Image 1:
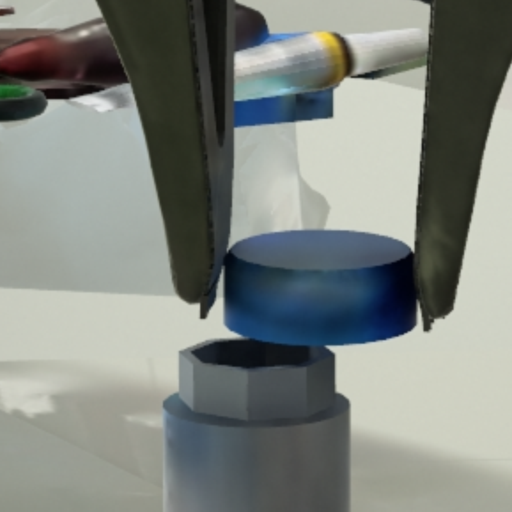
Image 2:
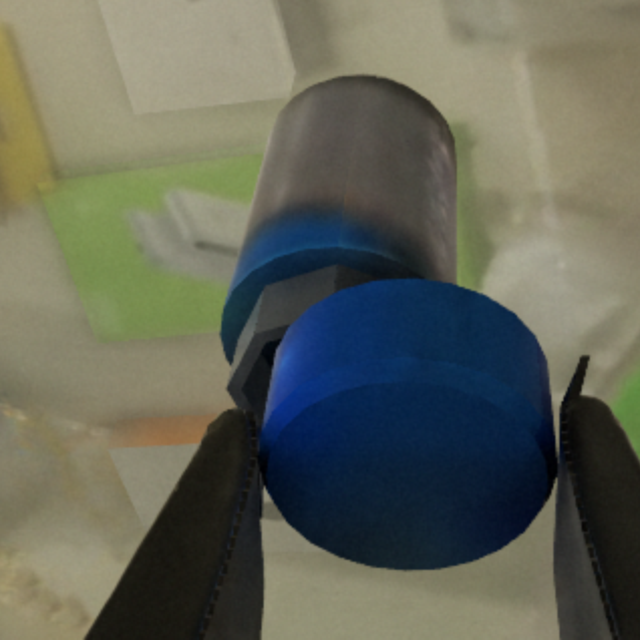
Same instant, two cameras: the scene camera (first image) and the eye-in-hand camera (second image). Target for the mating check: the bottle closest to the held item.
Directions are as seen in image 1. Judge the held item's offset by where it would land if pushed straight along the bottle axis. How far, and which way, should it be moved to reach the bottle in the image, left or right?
8.5 mm left
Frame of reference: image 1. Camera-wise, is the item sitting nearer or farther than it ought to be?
farther
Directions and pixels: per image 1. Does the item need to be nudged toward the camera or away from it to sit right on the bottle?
Toward it
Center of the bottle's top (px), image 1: (256, 352)
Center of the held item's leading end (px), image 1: (320, 321)
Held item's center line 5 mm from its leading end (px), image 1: (320, 284)
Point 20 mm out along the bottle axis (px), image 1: (256, 203)
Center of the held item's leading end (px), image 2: (410, 381)
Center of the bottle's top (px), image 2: (331, 394)
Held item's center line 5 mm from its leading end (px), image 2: (408, 430)
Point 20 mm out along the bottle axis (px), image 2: (304, 605)
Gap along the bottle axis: 3.1 mm
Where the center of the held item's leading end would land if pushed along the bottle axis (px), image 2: (411, 355)
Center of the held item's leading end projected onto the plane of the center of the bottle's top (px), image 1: (320, 343)
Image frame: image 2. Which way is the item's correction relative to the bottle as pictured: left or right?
Left
